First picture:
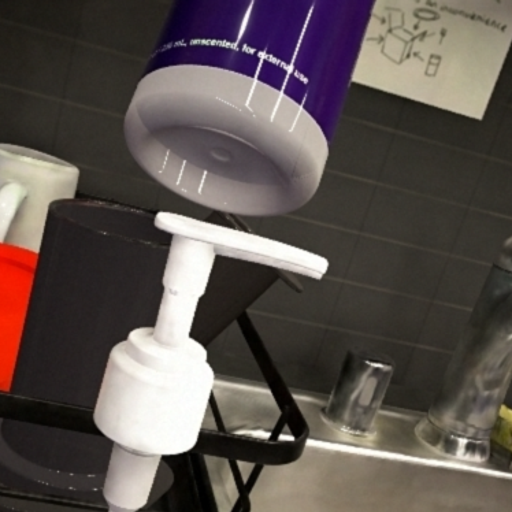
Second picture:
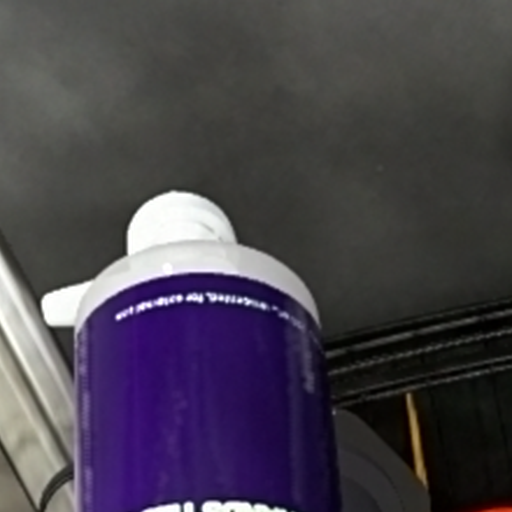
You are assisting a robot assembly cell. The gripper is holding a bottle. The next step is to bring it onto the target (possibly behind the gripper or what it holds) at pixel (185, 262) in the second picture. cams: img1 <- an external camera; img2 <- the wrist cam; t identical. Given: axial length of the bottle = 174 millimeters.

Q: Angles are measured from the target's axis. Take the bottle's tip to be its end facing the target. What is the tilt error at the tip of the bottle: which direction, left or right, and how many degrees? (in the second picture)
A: Left, 3°
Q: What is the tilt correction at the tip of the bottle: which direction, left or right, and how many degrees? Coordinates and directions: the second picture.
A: Right, 3°
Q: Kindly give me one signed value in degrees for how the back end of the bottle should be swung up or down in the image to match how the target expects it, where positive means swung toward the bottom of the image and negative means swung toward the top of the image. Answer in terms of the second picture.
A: -33°
